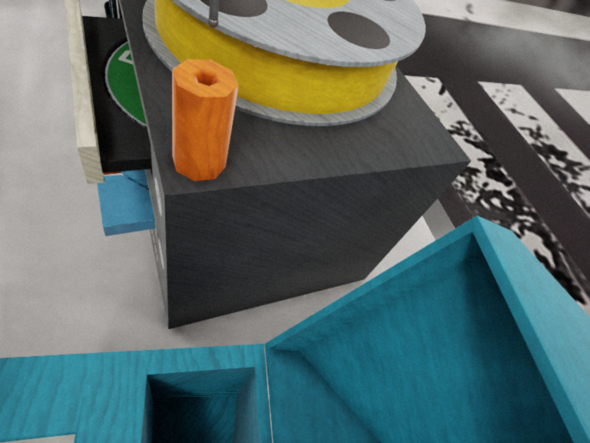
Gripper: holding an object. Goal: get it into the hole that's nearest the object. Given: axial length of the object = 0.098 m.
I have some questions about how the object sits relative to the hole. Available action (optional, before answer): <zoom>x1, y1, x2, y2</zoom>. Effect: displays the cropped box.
<zoom>120, 0, 250, 130</zoom>
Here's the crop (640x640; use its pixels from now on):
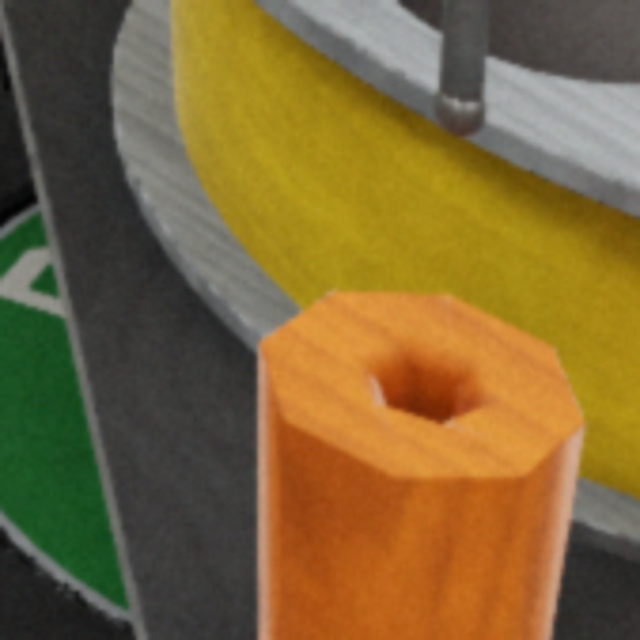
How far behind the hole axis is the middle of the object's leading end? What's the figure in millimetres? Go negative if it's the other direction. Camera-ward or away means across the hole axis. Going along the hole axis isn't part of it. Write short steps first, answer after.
Bottom at (458, 135), hole at (425, 380)
Gap along the axis ≈ 14.5 mm
Pushed straight in, it lands at (442, 322)
Its miss has a component of 60.5 px away from the viewer
Scale that way ≈ 7.83 px/mm
Offset = 60.5 / 7.83 = 7.7 mm
=> +7.7
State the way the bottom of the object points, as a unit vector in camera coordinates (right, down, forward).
[-0.22, 0.68, 0.70]
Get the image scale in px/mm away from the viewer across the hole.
8.1
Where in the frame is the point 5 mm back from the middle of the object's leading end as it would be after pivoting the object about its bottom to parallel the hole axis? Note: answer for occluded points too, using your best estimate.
(464, 62)
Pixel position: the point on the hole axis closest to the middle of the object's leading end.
(440, 191)
